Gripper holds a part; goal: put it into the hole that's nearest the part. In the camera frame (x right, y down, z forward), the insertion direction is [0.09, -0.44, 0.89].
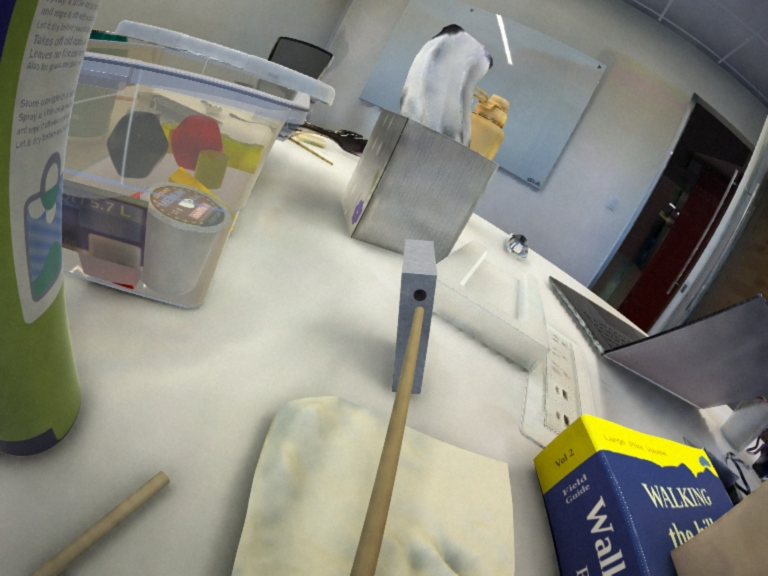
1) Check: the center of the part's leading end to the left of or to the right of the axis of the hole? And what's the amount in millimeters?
0 mm
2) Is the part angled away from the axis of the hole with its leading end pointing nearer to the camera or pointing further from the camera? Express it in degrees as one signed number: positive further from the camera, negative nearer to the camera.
-5
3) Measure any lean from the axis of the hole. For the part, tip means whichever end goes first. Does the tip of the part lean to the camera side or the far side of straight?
It leans to the camera side, by 5°.
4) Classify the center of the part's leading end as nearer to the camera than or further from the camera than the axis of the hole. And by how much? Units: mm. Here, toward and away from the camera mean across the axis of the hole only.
2 mm further
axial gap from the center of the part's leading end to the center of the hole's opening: 10 mm
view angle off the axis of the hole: 27°
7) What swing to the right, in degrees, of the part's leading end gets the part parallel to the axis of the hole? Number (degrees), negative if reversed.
-6
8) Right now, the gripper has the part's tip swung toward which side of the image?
Right
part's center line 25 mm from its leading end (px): (412, 348)
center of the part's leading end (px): (419, 309)
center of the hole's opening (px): (420, 295)
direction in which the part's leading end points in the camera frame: [0.19, -0.51, 0.84]
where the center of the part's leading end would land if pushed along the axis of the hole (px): (419, 298)
